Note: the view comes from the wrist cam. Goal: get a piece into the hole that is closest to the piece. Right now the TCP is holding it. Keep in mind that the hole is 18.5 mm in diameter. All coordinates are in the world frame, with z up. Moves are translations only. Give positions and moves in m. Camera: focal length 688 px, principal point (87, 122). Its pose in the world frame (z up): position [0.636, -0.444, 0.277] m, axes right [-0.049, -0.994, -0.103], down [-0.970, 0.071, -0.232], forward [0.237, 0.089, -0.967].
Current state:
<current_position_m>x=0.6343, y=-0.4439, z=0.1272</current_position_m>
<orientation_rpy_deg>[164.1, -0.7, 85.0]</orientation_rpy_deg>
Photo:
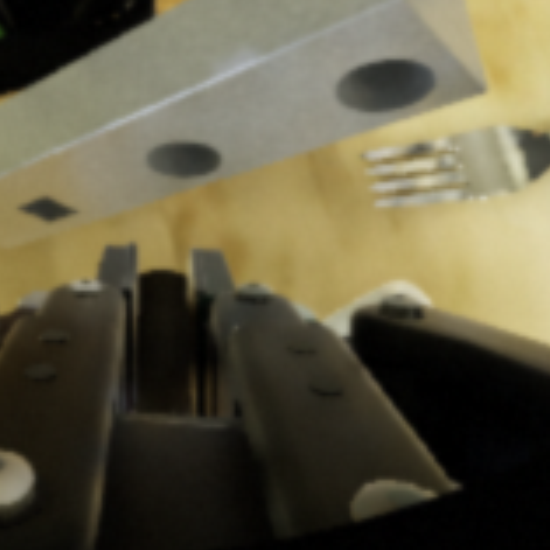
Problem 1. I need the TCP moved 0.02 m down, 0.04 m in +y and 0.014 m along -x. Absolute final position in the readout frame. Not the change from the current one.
x=0.6203, y=-0.4039, z=0.1072
